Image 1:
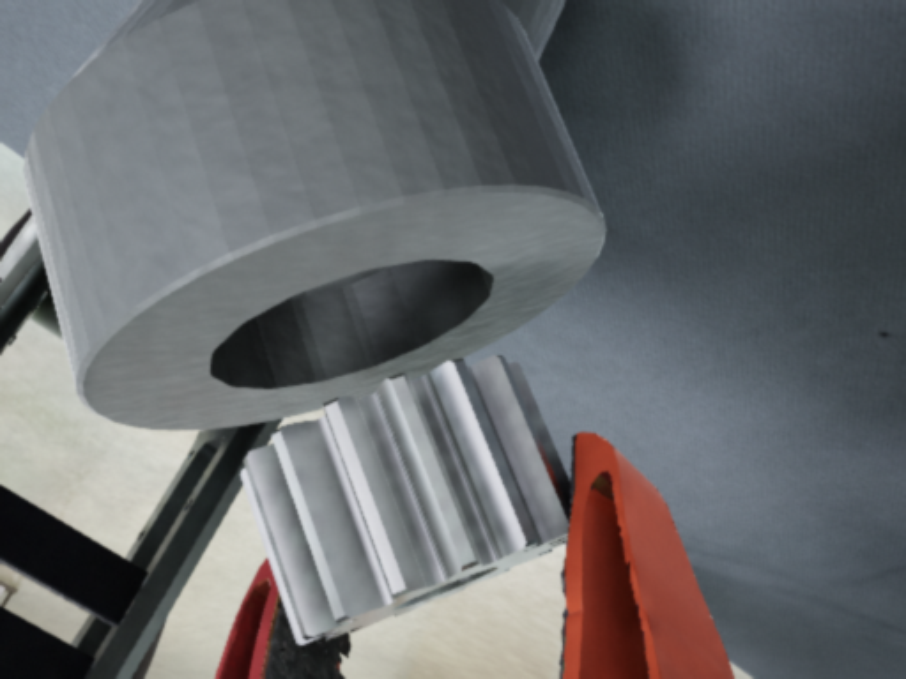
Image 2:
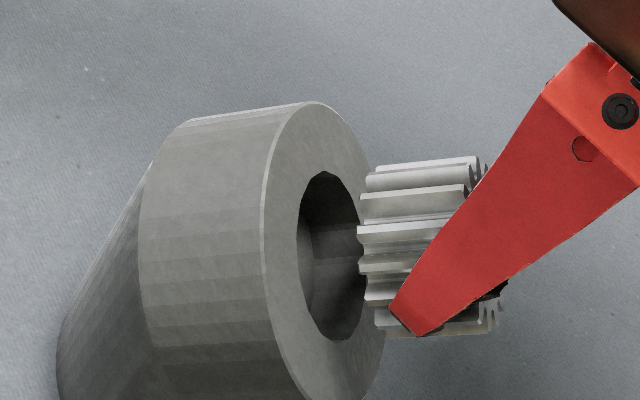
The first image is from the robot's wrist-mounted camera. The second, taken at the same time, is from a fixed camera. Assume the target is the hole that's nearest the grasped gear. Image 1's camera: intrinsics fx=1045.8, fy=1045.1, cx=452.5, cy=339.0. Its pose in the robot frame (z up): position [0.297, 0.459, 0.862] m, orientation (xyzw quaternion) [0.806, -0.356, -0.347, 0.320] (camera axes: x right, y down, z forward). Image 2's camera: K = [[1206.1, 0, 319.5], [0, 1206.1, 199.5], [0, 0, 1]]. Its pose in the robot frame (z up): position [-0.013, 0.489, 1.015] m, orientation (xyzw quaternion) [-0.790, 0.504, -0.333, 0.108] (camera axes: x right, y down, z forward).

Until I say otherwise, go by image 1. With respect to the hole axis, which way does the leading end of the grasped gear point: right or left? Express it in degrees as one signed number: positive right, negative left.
-2
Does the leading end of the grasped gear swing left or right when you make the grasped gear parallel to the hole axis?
right
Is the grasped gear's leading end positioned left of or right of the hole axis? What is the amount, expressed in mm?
left, 0.4 mm
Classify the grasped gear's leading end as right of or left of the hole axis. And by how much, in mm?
left, 0.4 mm
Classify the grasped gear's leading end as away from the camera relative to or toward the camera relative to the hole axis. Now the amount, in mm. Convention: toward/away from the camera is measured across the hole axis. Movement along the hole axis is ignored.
away, 0.1 mm
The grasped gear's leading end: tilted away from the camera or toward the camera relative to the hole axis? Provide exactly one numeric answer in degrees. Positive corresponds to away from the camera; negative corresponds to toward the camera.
0
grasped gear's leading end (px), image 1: (382, 419)
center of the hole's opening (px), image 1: (355, 329)
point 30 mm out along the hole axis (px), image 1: (420, 524)
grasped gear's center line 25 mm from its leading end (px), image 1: (445, 586)
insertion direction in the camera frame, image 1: [-0.33, -0.90, 0.28]
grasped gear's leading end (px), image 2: (385, 251)
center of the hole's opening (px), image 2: (333, 256)
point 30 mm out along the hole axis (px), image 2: (447, 246)
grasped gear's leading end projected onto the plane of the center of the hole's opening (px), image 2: (332, 256)
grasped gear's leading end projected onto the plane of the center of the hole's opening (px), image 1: (352, 330)
